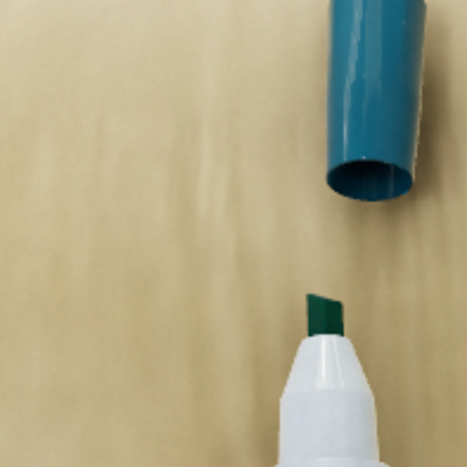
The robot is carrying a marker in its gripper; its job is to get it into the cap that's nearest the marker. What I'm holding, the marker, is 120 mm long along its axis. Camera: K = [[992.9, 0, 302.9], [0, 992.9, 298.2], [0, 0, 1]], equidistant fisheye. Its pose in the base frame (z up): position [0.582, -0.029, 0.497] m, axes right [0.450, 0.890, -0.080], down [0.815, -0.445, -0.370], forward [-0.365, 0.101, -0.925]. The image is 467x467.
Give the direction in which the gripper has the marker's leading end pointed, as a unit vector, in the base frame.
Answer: [-0.90, 0.44, 0.01]
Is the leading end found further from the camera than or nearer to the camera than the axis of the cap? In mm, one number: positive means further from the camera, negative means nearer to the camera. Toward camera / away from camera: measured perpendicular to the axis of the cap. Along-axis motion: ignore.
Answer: -14.9
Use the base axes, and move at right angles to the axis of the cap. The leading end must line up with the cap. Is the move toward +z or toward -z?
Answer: -z
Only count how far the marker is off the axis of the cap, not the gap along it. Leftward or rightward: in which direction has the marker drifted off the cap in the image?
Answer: Leftward
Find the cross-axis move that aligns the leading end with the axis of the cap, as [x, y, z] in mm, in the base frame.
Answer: [2.7, 4.3, -15.3]
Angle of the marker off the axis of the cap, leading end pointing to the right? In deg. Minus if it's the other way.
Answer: -5
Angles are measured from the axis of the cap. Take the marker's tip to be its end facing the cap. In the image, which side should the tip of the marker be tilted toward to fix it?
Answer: Right
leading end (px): (320, 290)
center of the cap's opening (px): (369, 181)
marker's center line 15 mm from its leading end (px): (323, 399)
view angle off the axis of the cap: 61°
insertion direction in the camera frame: [0.07, -0.92, 0.37]
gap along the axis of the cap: 25.3 mm
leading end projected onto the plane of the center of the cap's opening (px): (331, 128)
